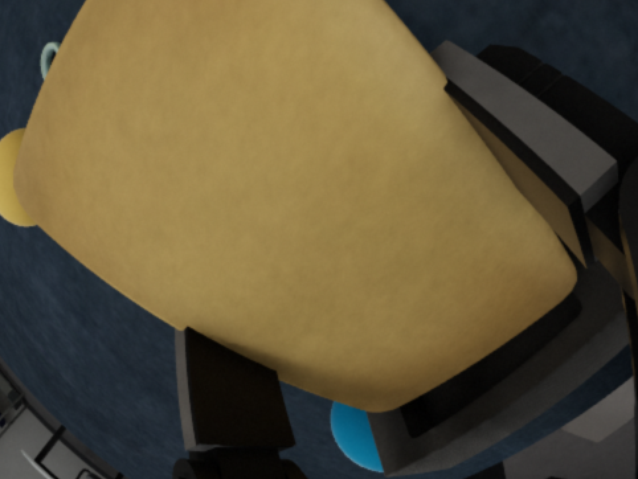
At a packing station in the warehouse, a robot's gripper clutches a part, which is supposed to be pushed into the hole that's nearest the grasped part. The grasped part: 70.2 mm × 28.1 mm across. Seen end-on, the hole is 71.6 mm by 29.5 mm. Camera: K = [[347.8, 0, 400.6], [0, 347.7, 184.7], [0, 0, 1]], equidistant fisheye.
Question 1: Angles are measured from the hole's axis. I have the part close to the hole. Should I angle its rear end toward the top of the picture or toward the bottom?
Bottom
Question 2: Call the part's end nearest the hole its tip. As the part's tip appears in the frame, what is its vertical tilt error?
Tip tilted down
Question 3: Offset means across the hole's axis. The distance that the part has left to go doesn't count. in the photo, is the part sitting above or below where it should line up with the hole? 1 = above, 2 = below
1
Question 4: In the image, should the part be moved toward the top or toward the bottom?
Bottom
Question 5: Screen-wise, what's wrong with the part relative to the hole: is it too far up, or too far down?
It's too far up on the screen.
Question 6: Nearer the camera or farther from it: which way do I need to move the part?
Farther from it.
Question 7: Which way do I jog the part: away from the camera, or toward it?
away
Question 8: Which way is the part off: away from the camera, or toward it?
toward
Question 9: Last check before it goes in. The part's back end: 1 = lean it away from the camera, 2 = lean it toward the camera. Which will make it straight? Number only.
1
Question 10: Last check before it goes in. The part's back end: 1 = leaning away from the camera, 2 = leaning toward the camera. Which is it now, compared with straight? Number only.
2
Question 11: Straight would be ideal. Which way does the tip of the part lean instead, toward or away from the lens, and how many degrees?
Away from the lens, 4°
